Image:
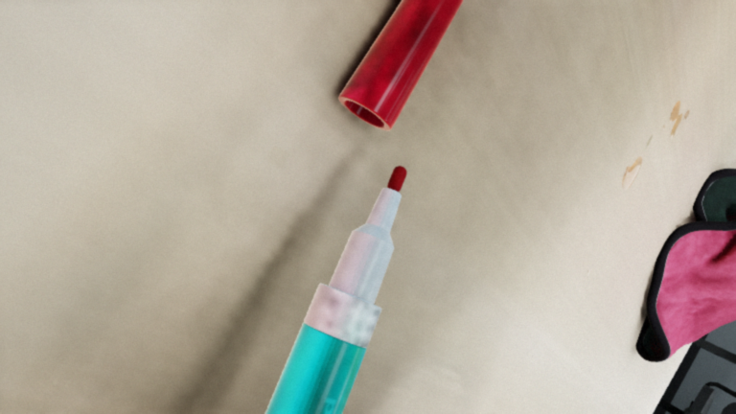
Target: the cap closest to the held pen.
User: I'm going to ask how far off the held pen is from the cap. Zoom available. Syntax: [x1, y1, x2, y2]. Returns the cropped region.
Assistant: [300, 20, 570, 290]
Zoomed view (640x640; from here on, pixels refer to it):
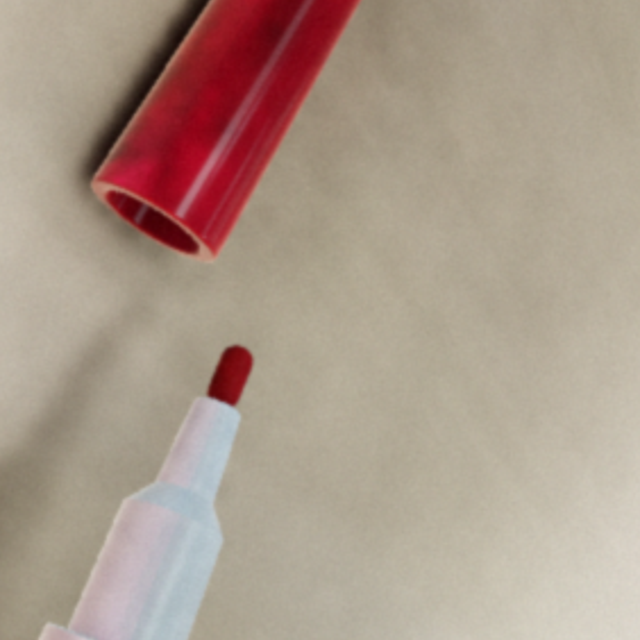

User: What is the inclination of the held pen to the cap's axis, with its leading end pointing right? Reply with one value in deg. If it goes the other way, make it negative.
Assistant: -8

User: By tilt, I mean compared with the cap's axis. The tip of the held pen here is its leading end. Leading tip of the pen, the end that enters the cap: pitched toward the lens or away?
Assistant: Away

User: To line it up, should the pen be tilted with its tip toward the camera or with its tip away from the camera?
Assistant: Tilt it 11° with its tip toward the camera.

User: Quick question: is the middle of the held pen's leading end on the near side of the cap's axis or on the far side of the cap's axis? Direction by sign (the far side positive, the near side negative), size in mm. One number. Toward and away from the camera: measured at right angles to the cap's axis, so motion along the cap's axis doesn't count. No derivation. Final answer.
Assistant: -8.8

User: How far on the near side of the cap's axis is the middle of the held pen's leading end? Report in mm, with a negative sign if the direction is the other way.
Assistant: 8.8
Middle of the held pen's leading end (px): (242, 348)
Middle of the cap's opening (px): (152, 223)
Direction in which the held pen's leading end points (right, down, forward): [0.37, -0.90, 0.22]
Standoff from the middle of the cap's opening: 8.3 mm
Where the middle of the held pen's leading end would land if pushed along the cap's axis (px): (282, 281)
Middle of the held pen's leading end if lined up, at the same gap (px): (115, 284)
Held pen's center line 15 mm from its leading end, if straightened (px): (169, 468)
